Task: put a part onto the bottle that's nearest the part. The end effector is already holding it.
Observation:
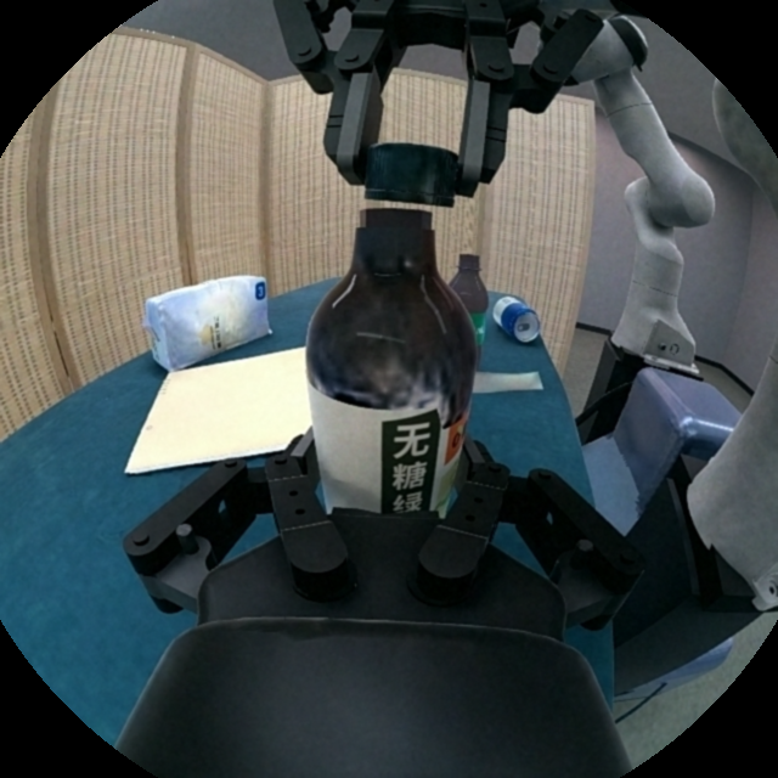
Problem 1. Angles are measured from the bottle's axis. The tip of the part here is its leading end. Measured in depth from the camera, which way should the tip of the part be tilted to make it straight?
Toward the camera
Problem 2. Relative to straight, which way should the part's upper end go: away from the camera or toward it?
Its upper end should go away from the camera.
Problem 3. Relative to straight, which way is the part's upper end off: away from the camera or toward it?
Its upper end is off toward the camera.
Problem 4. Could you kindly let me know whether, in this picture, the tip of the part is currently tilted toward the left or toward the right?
The tip is tilted toward the left.
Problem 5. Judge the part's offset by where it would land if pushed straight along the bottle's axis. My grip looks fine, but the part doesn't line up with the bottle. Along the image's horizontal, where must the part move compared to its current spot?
To the left of it.
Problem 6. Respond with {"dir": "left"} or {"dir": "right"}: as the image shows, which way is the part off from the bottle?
{"dir": "right"}
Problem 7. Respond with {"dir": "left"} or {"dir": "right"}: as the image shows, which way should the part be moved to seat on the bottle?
{"dir": "left"}
